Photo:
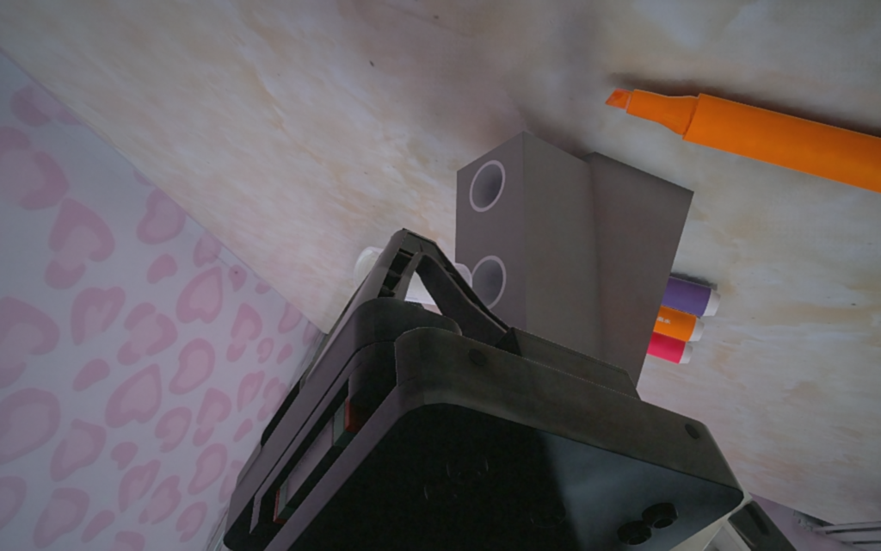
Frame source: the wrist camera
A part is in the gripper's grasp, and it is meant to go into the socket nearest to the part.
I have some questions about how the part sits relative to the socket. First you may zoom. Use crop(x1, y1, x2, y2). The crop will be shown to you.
crop(350, 180, 550, 380)
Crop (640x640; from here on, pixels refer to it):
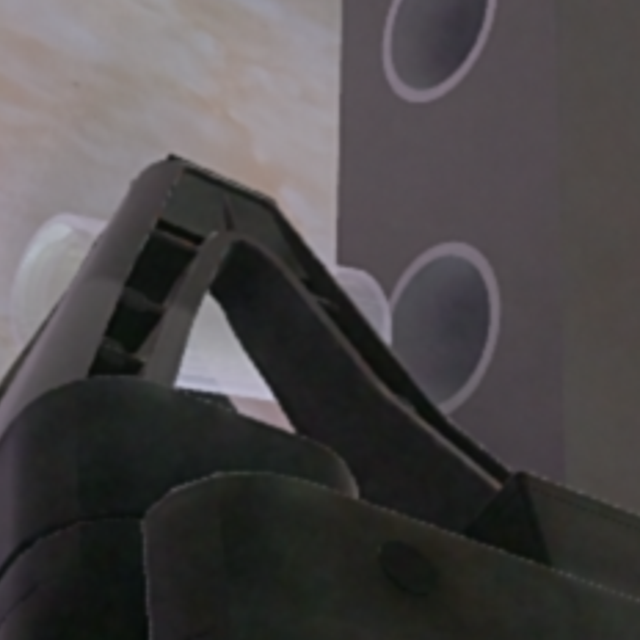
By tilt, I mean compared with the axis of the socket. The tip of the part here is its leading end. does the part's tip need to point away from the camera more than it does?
no
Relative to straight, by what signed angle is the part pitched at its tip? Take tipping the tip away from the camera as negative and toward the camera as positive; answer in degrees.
-3.9°
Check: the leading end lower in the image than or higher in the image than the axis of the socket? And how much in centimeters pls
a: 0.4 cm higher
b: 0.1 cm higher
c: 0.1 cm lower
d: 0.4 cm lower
d
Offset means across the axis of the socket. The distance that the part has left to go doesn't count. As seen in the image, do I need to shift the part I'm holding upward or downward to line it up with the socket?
upward
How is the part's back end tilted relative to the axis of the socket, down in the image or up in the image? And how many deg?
4.3° down
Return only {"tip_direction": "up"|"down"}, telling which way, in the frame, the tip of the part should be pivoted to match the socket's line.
{"tip_direction": "down"}
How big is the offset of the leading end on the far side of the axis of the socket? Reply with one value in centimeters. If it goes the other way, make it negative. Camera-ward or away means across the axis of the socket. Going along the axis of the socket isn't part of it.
-0.2
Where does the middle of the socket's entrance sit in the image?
(436, 330)
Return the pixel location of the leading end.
(344, 339)
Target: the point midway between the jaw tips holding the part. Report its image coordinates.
(166, 274)
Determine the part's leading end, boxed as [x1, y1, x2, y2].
[299, 269, 392, 410]
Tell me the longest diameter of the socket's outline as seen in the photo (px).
155
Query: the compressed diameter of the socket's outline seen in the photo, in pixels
98
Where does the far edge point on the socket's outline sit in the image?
(390, 318)
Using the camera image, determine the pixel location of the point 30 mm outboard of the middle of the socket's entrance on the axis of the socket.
(217, 268)
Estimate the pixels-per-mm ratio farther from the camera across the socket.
5.7
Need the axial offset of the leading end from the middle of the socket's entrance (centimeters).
1.4
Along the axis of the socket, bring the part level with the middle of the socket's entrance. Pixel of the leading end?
(441, 365)
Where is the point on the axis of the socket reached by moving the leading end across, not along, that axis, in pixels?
(340, 303)
